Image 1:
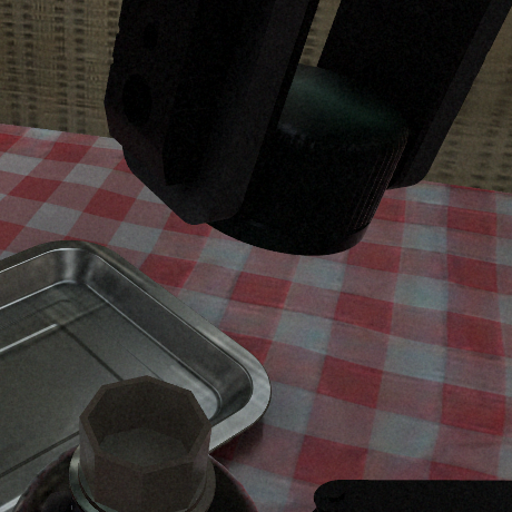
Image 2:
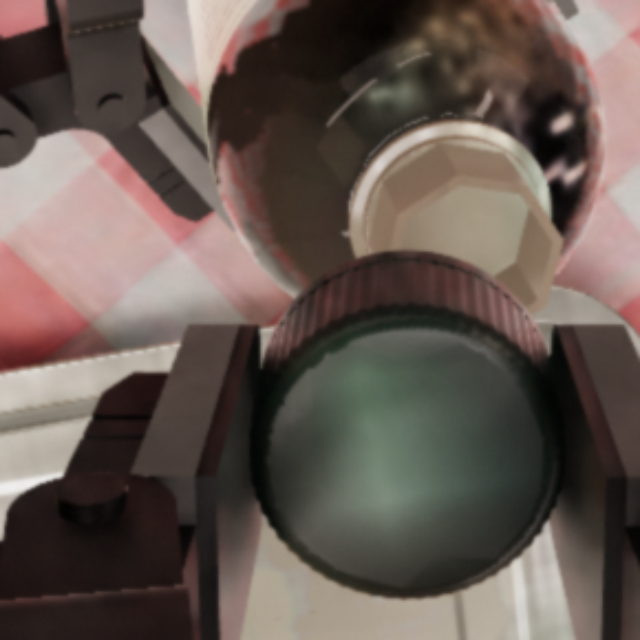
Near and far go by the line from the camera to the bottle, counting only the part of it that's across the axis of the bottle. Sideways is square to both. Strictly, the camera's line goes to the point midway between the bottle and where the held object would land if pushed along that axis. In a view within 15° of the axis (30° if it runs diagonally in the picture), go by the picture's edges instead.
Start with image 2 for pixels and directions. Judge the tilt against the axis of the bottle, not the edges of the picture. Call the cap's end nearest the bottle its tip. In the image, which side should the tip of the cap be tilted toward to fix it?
Left

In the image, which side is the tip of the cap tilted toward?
Right

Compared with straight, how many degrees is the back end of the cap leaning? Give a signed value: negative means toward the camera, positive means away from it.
-8°

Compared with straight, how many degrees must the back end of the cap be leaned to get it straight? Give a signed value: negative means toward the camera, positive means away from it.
+8°

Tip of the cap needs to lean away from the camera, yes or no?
No

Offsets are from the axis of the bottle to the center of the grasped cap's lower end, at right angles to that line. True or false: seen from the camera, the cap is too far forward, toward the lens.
True

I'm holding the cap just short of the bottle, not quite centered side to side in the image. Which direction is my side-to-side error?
Leftward.
